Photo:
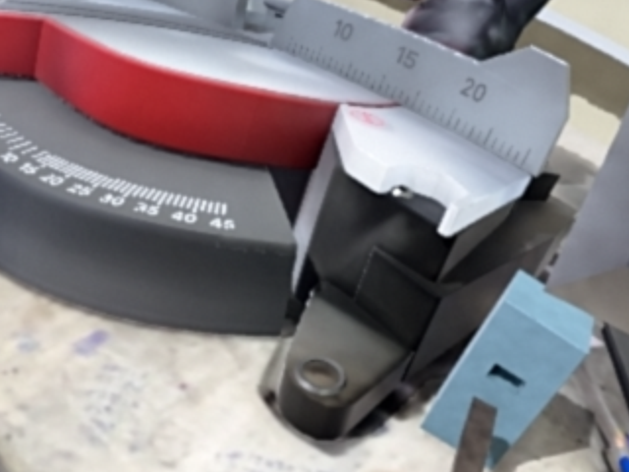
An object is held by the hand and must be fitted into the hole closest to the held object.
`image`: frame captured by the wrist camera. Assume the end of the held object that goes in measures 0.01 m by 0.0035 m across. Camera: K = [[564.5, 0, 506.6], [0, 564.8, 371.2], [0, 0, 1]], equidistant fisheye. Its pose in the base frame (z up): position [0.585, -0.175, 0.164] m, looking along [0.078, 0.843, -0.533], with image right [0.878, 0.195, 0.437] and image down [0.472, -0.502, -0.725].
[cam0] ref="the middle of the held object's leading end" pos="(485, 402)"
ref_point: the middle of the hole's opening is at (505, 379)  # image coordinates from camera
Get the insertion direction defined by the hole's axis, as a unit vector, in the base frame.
[0.00, 1.00, 0.00]
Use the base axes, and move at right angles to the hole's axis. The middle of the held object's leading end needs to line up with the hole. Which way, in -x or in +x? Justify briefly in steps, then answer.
Move right ≈ 3.8 mm, along [0.99, 0.00, 0.13]
Move away from the camera ≈ -0.6 mm, along [0.13, 0.00, -0.99]
x: 3.8 × 0.99 + -0.6 × 0.13 = 3.7 mm
Answer: +x
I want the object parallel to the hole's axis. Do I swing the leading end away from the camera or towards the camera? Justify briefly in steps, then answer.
Leading end at (485, 402)
30 mm back along its center line: (469, 462)
If it were straight, that would be at (464, 454)
The difference has a component of 6.1 px away from the camera
At about 2.31 px/mm, that's 6.1 / 2.31 = 2.6 mm
Its tail end leans asin(2.6 / 30) = 5° that way, so its leading end points towards the camera
Answer: away
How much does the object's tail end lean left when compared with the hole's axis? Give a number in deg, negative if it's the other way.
-5
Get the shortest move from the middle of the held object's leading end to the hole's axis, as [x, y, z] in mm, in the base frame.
[3.7, 0.0, 1.1]
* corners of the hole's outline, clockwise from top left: (495, 362), (526, 382), (516, 396), (485, 376)
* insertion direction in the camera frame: [0.20, -0.50, 0.84]
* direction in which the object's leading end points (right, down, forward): [0.15, -0.60, 0.79]
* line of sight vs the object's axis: 41 degrees
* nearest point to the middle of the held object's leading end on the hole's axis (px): (496, 405)
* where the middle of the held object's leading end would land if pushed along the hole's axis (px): (496, 377)
